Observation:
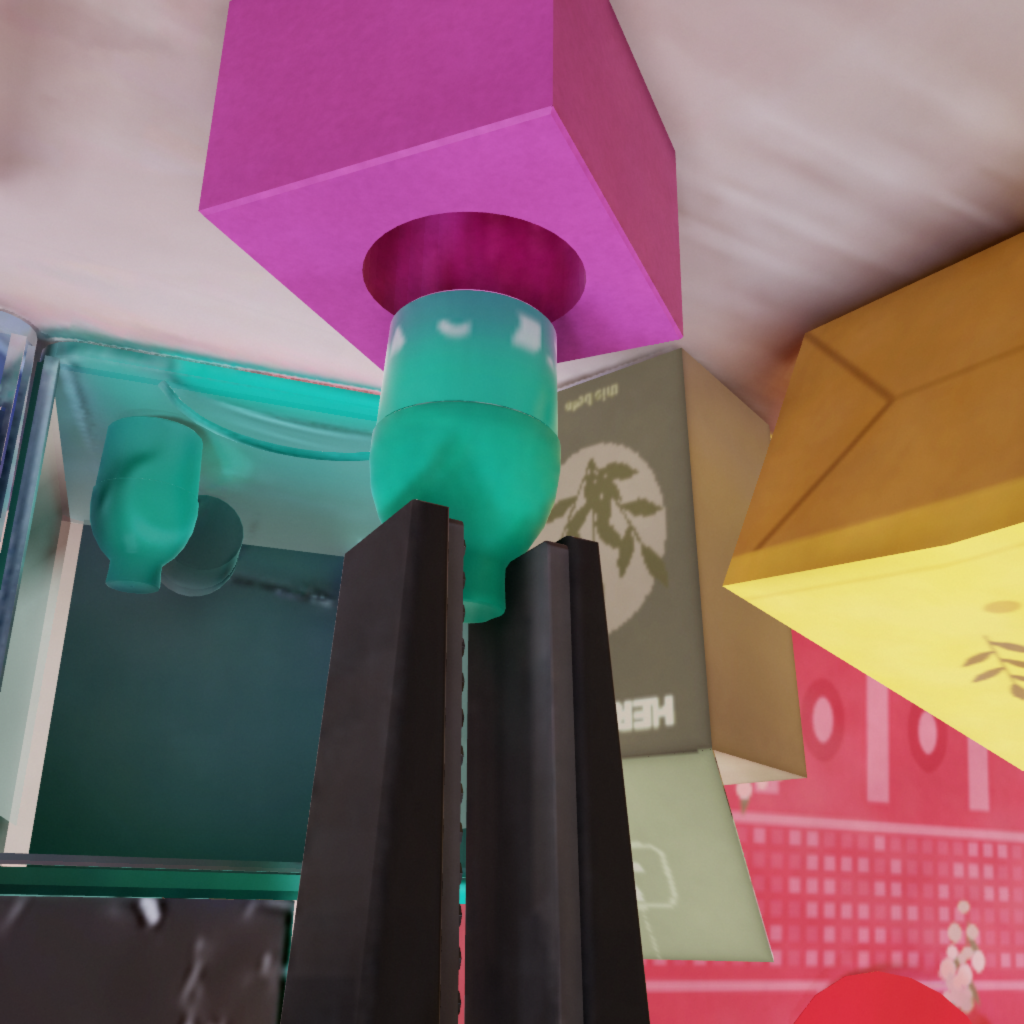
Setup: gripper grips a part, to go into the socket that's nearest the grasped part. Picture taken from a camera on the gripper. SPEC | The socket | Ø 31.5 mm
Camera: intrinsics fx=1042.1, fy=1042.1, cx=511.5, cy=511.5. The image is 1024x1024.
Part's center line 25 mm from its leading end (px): (463, 495)
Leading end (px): (473, 331)
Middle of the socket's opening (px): (474, 280)
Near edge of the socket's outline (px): (477, 211)

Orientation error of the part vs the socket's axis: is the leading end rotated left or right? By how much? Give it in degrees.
Right, 1°

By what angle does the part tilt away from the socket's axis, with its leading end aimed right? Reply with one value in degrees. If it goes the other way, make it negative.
+1
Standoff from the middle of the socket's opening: 7 mm
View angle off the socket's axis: 57°

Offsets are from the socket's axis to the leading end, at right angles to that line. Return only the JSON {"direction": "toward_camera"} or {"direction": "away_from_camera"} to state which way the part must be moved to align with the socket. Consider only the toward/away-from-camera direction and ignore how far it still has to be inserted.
{"direction": "toward_camera"}

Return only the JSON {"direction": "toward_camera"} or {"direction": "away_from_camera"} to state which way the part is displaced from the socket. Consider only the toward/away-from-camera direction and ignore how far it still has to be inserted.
{"direction": "away_from_camera"}
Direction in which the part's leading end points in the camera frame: [0.04, -0.94, 0.35]

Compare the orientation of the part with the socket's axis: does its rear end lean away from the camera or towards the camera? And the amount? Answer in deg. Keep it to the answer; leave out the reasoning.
0°

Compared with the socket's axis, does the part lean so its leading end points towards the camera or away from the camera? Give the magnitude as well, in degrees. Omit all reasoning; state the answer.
0°
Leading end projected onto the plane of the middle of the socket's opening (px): (475, 291)
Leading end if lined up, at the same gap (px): (473, 321)
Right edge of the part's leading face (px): (556, 337)
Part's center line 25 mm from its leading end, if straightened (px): (467, 495)
